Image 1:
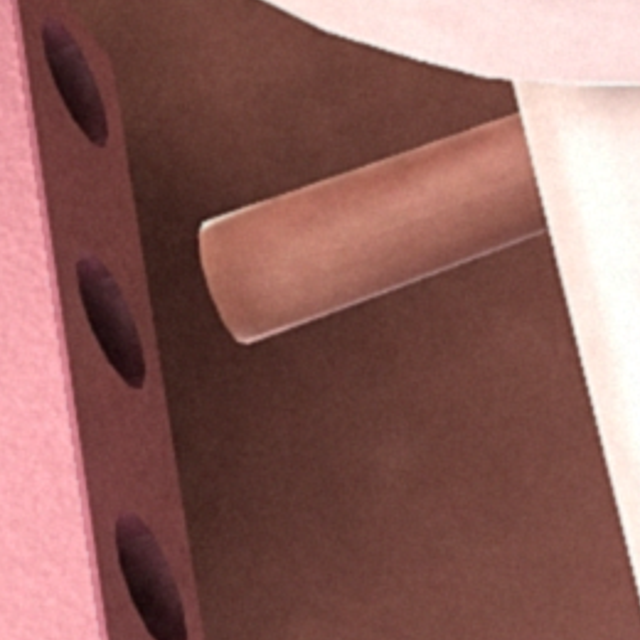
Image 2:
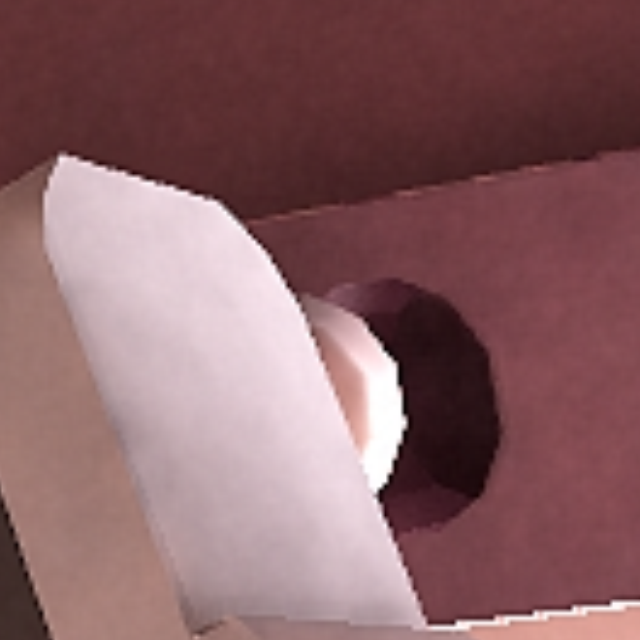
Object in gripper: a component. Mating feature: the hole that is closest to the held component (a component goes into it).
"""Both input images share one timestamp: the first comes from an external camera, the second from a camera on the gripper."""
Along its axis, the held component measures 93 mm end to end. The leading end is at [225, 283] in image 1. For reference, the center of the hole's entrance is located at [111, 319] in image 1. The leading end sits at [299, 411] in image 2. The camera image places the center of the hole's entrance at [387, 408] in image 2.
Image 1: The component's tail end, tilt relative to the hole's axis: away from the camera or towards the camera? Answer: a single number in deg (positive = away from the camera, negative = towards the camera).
-2
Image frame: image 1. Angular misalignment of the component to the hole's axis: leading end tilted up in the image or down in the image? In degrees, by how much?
Up, 3°
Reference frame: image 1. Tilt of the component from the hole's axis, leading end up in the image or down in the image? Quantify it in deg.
Up, 3°
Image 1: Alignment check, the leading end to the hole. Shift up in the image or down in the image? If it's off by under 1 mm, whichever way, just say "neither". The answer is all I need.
neither
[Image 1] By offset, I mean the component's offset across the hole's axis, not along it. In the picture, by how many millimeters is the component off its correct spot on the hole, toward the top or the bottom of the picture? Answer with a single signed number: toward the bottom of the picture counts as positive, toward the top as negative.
+1 mm
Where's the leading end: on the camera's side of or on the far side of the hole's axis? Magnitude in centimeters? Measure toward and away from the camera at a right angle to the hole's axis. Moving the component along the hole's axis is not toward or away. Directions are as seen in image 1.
Far side, 0.1 cm
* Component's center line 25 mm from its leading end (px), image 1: [480, 197]
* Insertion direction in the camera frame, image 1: [-0.89, 0.34, 0.29]
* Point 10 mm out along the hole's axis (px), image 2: [309, 426]
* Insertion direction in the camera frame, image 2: [0.39, -0.06, 0.92]
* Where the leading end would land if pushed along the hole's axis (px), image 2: [388, 392]
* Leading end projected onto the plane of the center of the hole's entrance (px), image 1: [115, 326]
